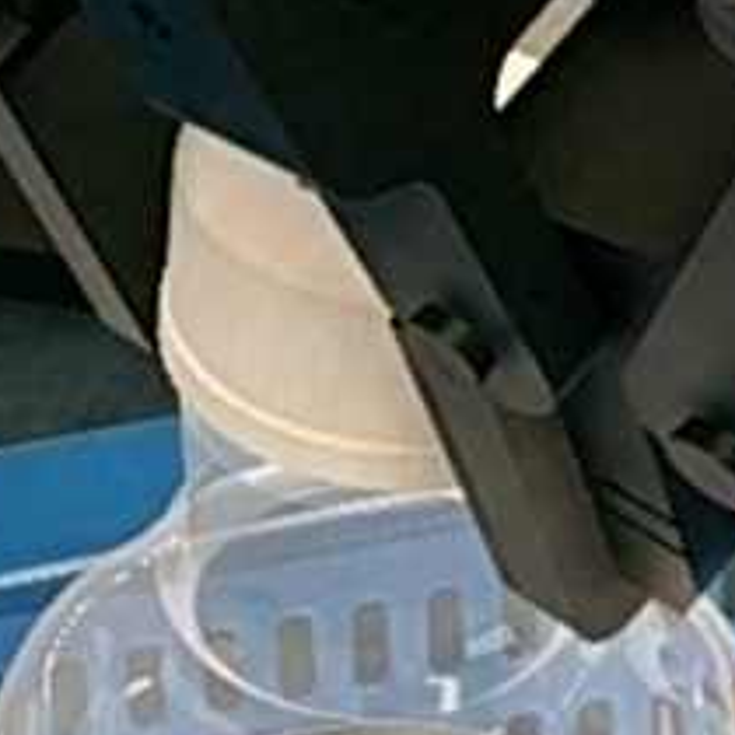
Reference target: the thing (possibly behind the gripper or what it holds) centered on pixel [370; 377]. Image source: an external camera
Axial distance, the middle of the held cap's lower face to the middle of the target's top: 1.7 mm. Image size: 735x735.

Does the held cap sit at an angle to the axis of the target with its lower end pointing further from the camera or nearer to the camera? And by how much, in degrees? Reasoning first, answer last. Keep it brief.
Lower end at (393, 336)
10 mm back along its center line: (403, 213)
If it were straight, that would be at (391, 217)
The difference has a component of 4.0 px further from the camera
At about 10.05 px/mm, that's 4.0 / 10.05 = 0.4 mm
Its tail end leans asin(0.4 / 10) = 2° that way, so its lower end points nearer to the camera
=> nearer, 2°
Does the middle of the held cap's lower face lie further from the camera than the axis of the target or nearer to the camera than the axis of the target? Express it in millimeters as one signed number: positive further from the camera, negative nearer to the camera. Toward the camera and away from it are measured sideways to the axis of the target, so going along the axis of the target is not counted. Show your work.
Lower end at (393, 336), target at (370, 377)
Gap along the axis ≈ 1.7 mm
Pushed straight on, it lands at (393, 356)
Its miss has a component of 20.7 px further from the camera
Scale that way ≈ 10.32 px/mm
Offset = 20.7 / 10.32 = 2.0 mm
=> 2.0
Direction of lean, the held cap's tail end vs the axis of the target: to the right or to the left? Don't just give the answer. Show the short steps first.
Lower end at (393, 336)
10 mm back along its center line: (403, 213)
If it were straight, that would be at (391, 217)
The difference has a component of 11.7 px to the right
At about 15.93 px/mm, that's 11.7 / 15.93 = 0.7 mm
Its tail end leans asin(0.7 / 10) = 4° that way, so its lower end points to the left
=> right
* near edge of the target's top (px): (372, 514)
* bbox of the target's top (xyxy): [180, 254, 563, 513]
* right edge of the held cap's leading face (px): (628, 345)
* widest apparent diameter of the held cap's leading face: 470 px
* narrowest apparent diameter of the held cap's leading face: 296 px
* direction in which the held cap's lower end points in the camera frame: [-0.02, 0.80, 0.60]
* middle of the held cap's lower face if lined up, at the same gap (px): (370, 357)
